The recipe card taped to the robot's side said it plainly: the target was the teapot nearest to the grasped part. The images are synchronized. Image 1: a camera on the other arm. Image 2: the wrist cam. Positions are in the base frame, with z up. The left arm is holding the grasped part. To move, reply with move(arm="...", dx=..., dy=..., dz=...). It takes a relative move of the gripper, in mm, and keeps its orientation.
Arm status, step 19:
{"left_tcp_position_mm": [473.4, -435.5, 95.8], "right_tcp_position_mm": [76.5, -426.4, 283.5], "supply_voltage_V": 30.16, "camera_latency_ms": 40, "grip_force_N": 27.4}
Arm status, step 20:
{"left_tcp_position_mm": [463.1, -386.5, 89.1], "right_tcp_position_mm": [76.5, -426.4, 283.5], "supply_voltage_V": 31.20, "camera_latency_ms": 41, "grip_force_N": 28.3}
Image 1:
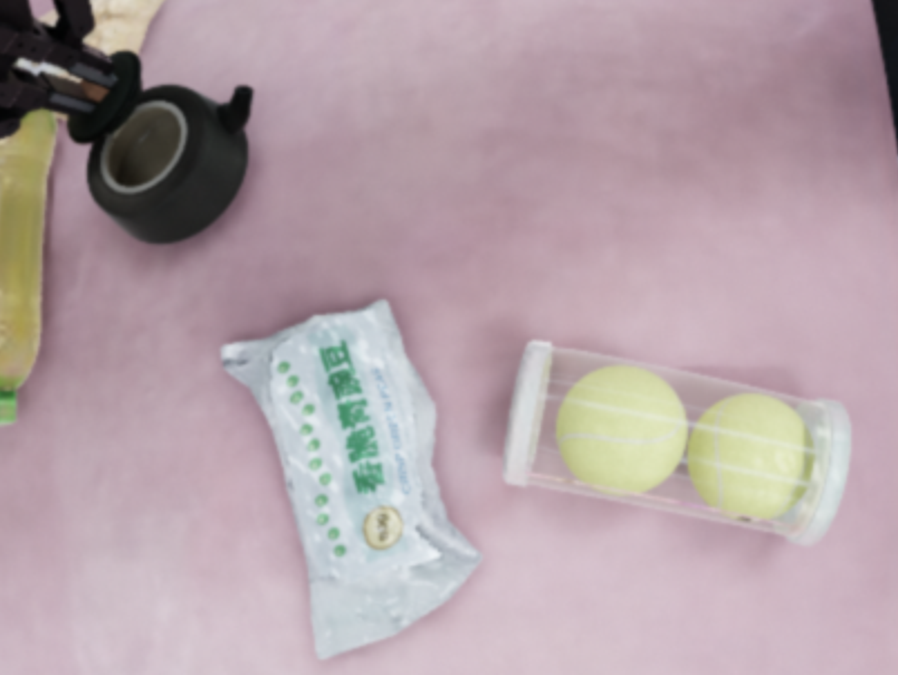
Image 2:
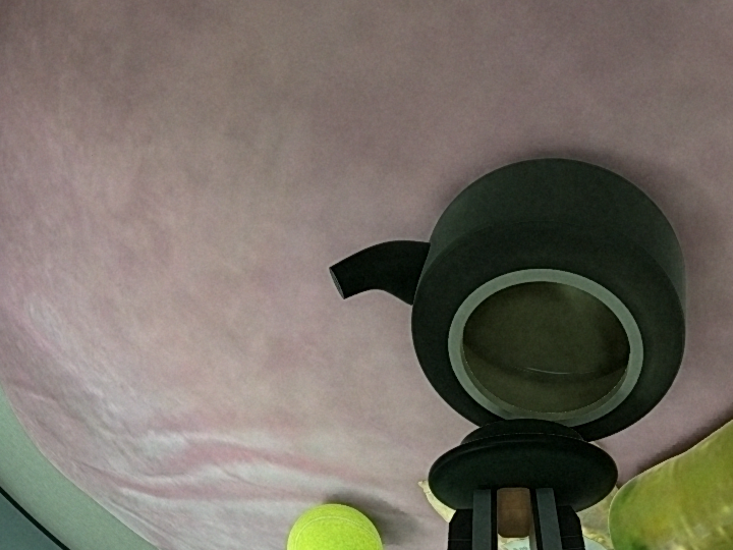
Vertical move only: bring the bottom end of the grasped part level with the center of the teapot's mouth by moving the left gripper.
move(arm="left", dx=0.0, dy=0.0, dz=-7.4)
